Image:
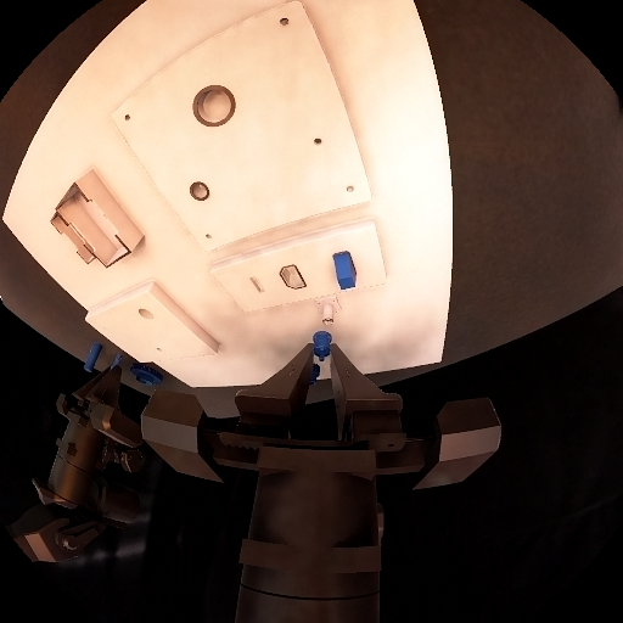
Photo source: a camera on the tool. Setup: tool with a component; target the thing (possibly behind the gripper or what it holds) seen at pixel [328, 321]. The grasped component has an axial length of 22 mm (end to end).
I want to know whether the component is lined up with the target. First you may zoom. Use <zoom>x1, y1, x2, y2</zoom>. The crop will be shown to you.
<zoom>260, 270, 390, 400</zoom>
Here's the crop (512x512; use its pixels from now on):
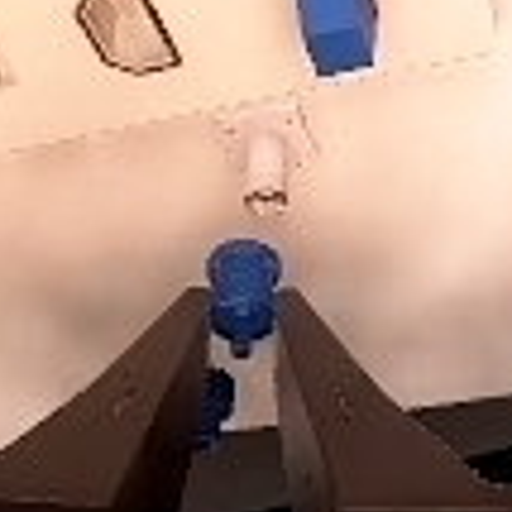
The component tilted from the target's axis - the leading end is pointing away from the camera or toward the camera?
away
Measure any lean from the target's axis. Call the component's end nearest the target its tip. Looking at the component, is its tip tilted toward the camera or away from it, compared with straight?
away
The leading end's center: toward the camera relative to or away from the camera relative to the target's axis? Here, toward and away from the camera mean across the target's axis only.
away
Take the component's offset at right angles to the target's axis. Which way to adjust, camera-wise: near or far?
Near.
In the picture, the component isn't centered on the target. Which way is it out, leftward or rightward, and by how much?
Leftward, 4.2 mm
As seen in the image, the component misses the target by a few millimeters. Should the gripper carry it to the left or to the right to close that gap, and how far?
To the right, 4.2 mm
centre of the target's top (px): (266, 203)
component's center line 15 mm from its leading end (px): (242, 324)
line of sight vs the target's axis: 54°
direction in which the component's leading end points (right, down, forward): [0.06, -0.69, 0.72]
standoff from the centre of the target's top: 11.3 mm
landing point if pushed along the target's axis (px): (245, 215)
